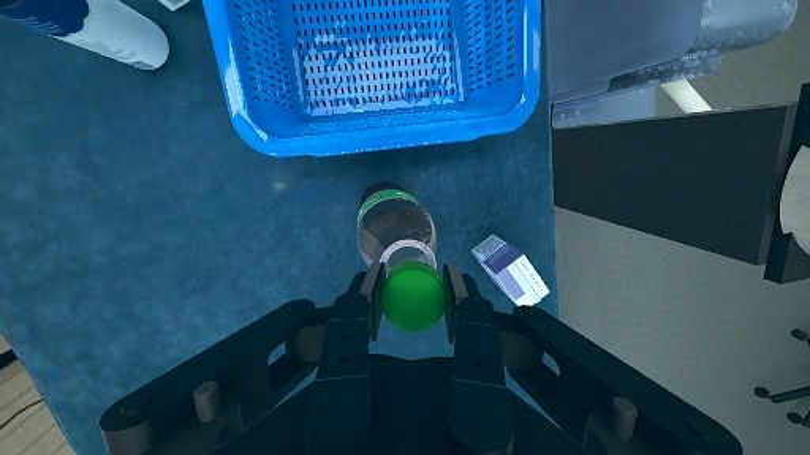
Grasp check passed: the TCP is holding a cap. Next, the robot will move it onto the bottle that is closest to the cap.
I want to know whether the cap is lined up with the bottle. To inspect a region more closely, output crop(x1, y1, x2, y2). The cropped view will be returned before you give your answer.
crop(340, 210, 500, 370)
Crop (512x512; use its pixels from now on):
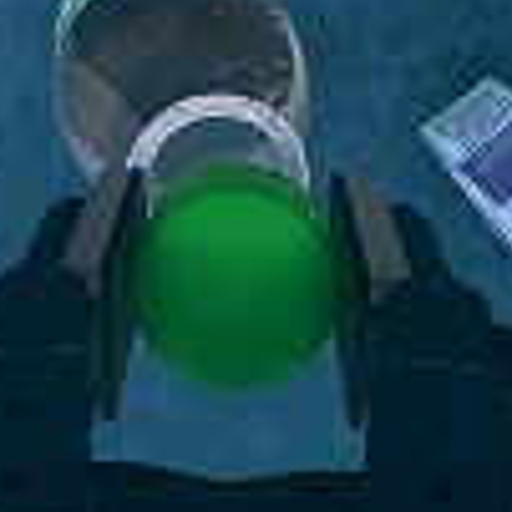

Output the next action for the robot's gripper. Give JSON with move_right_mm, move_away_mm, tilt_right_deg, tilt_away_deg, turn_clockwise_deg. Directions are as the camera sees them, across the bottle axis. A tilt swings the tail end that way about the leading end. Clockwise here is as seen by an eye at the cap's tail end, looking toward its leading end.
{"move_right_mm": 1.2, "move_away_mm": -2.7, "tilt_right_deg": 6, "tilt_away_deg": 14, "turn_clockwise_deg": 0}
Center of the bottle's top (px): x=230, y=222
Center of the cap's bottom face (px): x=235, y=258
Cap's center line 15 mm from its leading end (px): x=234, y=287
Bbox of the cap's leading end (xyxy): [138, 161, 334, 354]
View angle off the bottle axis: 26°
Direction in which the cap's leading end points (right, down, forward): [0.04, -0.06, 1.00]
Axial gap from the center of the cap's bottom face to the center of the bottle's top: 7 mm
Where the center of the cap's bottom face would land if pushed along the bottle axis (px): x=229, y=239
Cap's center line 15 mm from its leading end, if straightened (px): x=252, y=306
